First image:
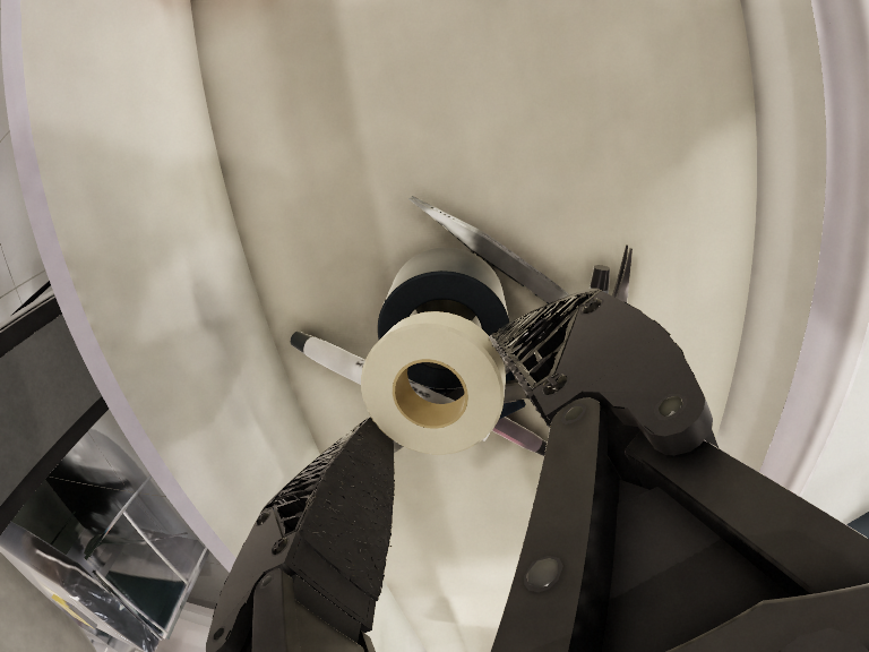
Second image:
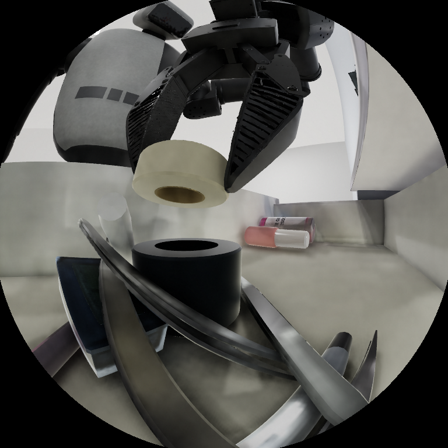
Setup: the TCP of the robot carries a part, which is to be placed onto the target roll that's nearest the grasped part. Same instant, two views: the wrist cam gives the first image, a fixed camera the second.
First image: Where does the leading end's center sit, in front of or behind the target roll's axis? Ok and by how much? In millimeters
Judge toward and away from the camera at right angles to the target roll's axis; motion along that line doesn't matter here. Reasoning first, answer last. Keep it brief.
The first image: leading end at (438, 375), target roll at (443, 335)
The second image: leading end at (179, 196), target roll at (186, 244)
Let g be the gap along the axis, d the offset away from the first image's camera, and s the offset to the right in the first image
s ≈ 0.0 mm
In the first image it looks 14.2 mm out along the axis: 0.47 g + 0.88 d = 14.2
In the second image it looks 23.0 mm out along the axis: 0.99 g - 0.05 d - 0.15 s = 23.0
Solving: g = 23.4 mm, d = 3.6 mm
Answer: 3.6 mm behind

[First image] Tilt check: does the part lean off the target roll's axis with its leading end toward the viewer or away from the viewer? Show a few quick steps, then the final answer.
Leading end at (438, 375)
10 mm back along its center line: (433, 387)
If it were straight, that would be at (436, 391)
The difference has a component of 3.8 px toward the viewer
At about 2.41 px/mm, that's 3.8 / 2.41 = 1.6 mm
Its rear end leans asin(1.6 / 10) = 9° that way, so its leading end points away from the viewer
Answer: away
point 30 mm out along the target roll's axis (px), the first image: (438, 377)
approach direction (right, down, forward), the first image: [0.07, -0.45, 0.89]
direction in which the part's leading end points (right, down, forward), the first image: [0.19, -0.28, 0.94]
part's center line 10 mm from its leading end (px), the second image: (182, 177)
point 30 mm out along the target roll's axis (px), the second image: (186, 183)
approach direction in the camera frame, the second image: [0.00, 1.00, 0.04]
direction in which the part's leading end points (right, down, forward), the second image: [-0.06, 0.98, -0.17]
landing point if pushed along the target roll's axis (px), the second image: (179, 244)
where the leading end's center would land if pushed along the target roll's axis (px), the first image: (442, 343)
